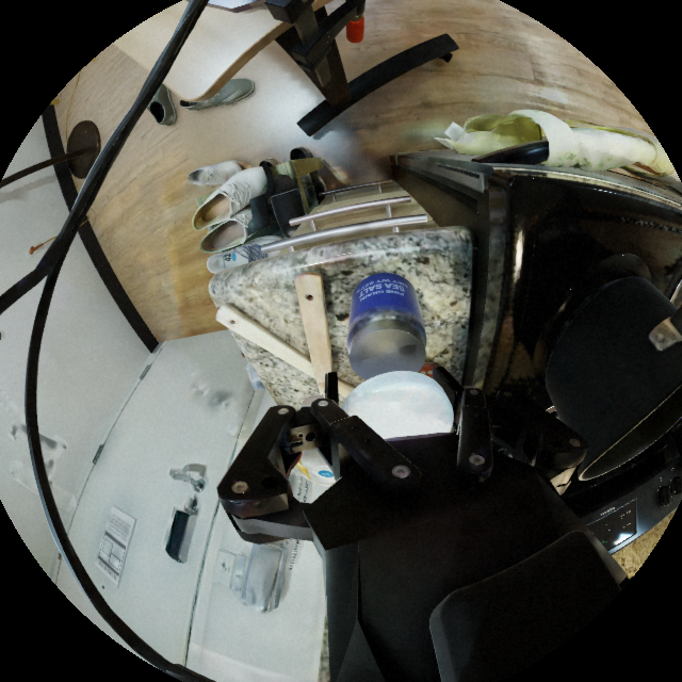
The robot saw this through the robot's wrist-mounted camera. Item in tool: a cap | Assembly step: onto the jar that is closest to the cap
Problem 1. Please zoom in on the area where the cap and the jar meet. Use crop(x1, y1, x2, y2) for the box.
crop(260, 250, 490, 480)
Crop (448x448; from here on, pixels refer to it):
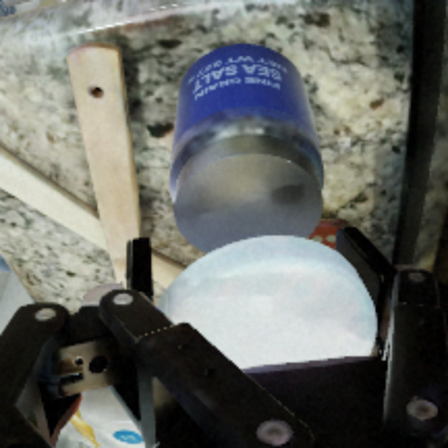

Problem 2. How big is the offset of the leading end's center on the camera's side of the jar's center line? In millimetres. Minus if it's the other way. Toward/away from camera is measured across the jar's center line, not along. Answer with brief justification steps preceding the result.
Leading end at [260, 331], jar at [249, 214]
Gap along the axis ≈ 58.1 mm
Pushed straight on, it lands at [251, 195]
Its miss has a component of 18.0 px nearer to the camera
Scale that way ≈ 1.9 px/mm
Offset = 18.0 / 1.9 = 9.5 mm
Answer: +9.5

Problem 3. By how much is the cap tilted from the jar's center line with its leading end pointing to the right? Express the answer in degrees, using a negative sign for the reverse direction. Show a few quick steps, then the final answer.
Leading end at [260, 331]
10 mm back along its center line: [267, 354]
If it were straight, that would be at [261, 361]
The difference has a component of 5.6 px to the right
At about 3.55 px/mm, that's 5.6 / 3.55 = 1.6 mm
Its back end leans asin(1.6 / 10) = 9° that way, so its leading end points to the left
Answer: -9

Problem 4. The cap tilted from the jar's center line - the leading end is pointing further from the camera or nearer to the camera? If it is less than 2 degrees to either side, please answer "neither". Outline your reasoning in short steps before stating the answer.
If it were straight, the cap would be seen about 59° from end-on
It's seen about 43° from end-on
Its back end leans 59 - 43 = 16° nearer to the camera, so its leading end points further from the camera
Answer: further

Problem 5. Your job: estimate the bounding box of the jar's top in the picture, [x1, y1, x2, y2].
[173, 154, 324, 262]

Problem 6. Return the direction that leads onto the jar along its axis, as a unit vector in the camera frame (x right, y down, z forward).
[0.08, -0.66, 0.75]

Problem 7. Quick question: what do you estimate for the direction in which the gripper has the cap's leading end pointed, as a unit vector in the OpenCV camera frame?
[-0.03, -0.40, 0.92]

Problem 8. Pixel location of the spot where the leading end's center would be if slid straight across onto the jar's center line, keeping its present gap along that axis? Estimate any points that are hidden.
[256, 347]
